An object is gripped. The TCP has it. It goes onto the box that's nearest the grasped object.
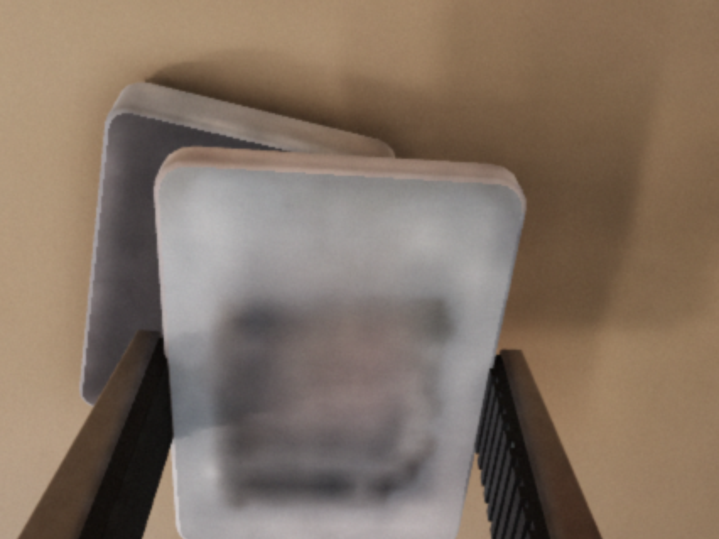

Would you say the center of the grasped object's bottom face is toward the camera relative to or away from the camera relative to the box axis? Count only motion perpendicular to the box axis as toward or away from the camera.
Toward
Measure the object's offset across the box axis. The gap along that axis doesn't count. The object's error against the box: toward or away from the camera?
Toward
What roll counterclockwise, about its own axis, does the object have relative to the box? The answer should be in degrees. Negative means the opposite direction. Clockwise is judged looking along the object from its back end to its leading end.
+11
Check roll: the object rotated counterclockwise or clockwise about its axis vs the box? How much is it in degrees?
Counterclockwise, 11 degrees
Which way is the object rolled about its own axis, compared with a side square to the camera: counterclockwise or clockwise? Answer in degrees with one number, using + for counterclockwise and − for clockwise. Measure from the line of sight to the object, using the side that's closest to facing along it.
-3
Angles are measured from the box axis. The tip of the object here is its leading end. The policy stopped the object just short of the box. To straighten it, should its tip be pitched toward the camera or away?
Its tip should be pitched toward the camera.
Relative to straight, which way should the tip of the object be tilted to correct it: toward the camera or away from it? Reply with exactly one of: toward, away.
toward
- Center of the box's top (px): (223, 302)
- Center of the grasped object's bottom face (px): (330, 362)
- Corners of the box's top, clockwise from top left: (104, 100), (407, 173), (308, 444), (75, 406)
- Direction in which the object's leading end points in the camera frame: [-0.05, -0.50, 0.87]
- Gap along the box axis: 24 mm
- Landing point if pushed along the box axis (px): (331, 287)
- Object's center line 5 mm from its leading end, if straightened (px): (329, 380)
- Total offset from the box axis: 25 mm
